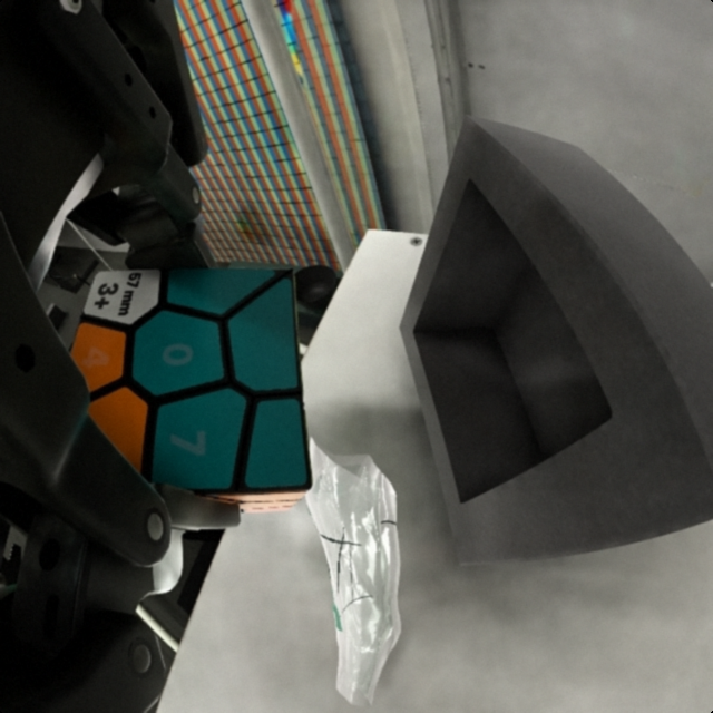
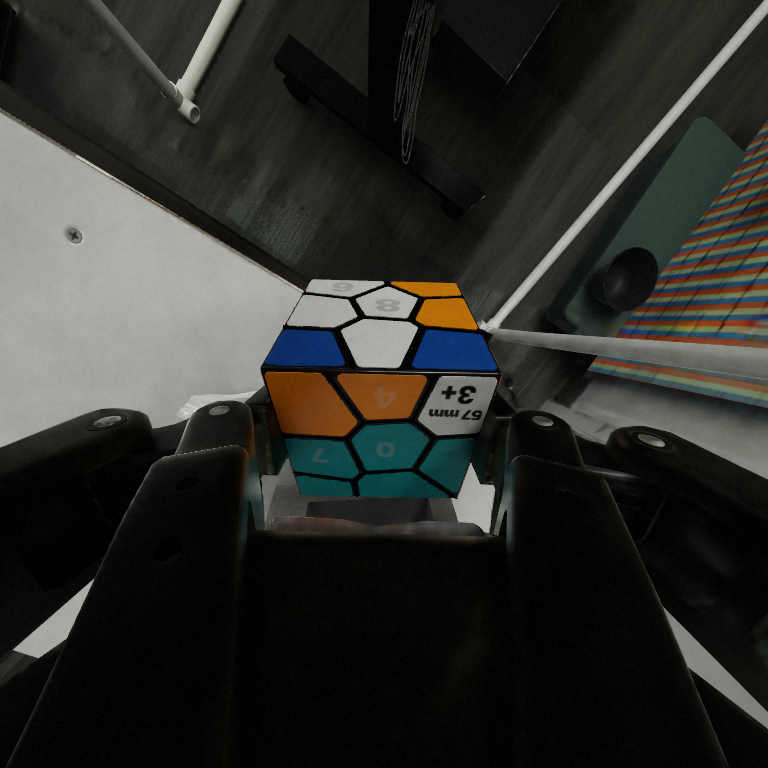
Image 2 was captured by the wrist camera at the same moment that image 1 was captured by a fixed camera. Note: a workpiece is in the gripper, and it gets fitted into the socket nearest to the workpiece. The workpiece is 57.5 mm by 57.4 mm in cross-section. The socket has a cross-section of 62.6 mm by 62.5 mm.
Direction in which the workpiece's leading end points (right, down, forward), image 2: [-0.02, 0.77, 0.64]
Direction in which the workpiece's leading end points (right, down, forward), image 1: [0.96, 0.00, 0.30]
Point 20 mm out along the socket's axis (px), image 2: [371, 535]
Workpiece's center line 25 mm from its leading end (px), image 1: [206, 408]
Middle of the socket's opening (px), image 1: [473, 355]
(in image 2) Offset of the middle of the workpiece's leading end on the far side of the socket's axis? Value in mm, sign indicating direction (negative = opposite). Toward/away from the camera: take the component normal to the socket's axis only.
29.4
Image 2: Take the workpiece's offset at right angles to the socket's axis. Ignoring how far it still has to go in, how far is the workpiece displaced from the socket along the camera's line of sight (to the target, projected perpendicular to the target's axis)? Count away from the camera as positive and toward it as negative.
+29.4 mm
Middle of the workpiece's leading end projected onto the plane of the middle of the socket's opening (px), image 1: [433, 392]
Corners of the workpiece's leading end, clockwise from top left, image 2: [325, 391], [437, 393], [458, 500], [298, 497]
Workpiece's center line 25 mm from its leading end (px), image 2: [381, 393]
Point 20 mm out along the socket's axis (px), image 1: [396, 362]
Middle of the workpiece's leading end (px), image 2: [380, 436]
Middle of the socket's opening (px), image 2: [371, 561]
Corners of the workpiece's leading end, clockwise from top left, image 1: [295, 266], [315, 490], [291, 510], [279, 365]
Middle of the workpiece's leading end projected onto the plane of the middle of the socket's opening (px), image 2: [379, 502]
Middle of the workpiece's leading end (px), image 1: [290, 406]
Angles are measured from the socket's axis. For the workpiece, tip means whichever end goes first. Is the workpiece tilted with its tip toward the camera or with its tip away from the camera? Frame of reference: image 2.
It's tilted 8.0° with its tip away from the camera.
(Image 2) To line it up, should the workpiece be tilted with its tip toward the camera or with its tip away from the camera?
Tilt it 8.0° with its tip toward the camera.
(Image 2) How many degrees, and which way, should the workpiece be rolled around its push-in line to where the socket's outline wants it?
4.7° counterclockwise.
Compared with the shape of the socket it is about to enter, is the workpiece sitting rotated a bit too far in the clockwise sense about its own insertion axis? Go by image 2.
Yes
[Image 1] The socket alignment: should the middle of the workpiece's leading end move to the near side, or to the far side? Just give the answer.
Near side
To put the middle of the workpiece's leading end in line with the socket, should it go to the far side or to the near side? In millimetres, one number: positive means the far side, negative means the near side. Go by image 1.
-28.1
